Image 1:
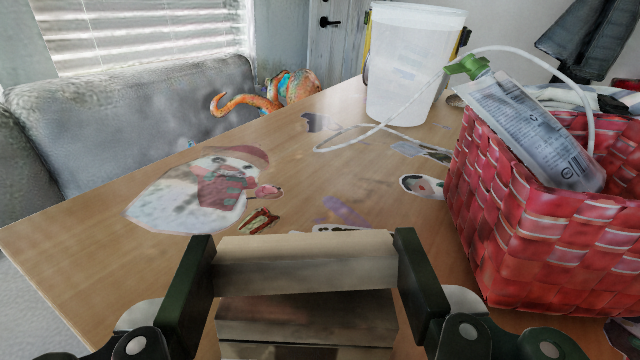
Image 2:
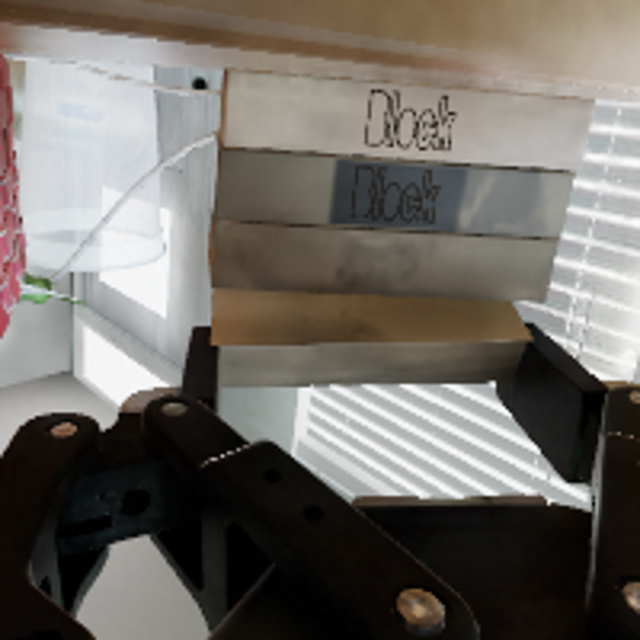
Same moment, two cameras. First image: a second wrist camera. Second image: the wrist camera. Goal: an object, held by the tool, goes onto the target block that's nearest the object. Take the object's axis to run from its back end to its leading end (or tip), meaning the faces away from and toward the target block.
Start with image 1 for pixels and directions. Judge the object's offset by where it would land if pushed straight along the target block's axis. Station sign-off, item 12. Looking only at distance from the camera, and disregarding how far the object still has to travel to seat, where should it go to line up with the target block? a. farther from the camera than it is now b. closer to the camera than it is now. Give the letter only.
b

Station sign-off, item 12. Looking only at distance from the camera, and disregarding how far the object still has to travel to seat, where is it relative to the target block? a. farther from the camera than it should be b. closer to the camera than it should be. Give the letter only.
a

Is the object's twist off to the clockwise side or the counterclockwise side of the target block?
counterclockwise

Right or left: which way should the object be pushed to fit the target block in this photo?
It should be pushed to the right.

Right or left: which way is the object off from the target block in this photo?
It's off to the left.

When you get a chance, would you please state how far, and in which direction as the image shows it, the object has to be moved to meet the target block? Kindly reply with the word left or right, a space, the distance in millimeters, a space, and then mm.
right 1.4 mm

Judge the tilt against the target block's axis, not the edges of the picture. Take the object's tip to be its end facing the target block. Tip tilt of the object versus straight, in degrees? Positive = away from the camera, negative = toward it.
-20°

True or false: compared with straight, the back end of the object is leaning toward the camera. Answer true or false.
false

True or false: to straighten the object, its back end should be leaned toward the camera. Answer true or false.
true

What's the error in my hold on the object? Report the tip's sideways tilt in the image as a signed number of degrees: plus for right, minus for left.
6°

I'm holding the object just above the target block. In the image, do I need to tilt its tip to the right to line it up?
No
